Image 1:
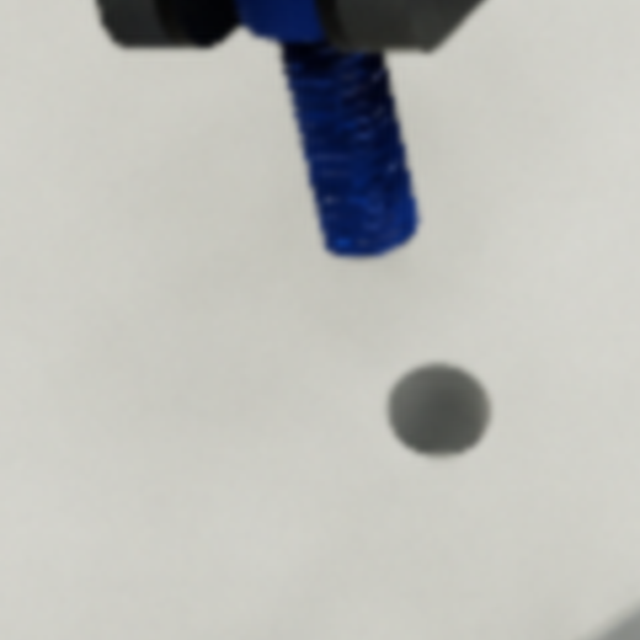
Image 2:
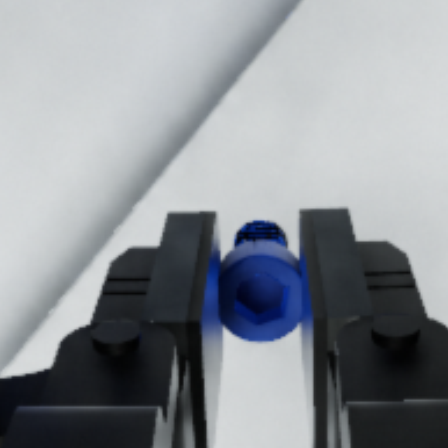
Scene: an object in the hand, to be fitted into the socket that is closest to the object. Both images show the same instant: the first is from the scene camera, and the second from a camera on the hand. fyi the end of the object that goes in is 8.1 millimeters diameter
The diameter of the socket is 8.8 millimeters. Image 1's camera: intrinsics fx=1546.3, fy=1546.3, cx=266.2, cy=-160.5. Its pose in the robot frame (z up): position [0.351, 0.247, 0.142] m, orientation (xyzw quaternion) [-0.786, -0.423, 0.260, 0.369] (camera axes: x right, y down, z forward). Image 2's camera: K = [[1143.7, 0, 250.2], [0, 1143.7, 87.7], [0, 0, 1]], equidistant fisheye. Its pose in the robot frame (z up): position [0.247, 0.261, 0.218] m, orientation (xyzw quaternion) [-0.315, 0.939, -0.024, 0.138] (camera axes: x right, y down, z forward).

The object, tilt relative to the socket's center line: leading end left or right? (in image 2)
Left

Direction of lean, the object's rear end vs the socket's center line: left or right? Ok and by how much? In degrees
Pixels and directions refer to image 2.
13.6° right

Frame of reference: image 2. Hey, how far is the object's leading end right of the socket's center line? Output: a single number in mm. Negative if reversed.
+5

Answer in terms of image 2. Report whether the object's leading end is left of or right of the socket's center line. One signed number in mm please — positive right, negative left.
+5

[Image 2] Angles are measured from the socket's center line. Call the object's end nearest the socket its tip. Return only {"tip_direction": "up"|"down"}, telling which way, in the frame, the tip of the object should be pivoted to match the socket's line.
{"tip_direction": "down"}

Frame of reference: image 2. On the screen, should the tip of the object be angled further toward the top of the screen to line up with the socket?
No
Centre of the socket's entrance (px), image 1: [438, 408]
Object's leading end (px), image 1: [372, 233]
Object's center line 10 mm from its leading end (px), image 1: [347, 123]
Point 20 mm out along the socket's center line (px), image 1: [431, 264]
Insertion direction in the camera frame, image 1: [0.10, 0.80, 0.59]
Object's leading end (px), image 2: [259, 244]
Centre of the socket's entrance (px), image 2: [262, 244]
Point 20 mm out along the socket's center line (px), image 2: [233, 244]
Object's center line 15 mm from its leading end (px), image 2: [259, 271]
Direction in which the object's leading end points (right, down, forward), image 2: [0.00, -0.13, 0.99]
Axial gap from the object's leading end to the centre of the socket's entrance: 22 mm
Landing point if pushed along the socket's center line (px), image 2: [288, 244]
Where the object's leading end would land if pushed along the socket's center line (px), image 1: [386, 395]

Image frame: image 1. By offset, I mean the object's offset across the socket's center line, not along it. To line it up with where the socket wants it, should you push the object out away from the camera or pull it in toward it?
Pull in

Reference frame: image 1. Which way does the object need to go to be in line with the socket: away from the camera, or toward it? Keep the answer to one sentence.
It needs to go toward the camera.
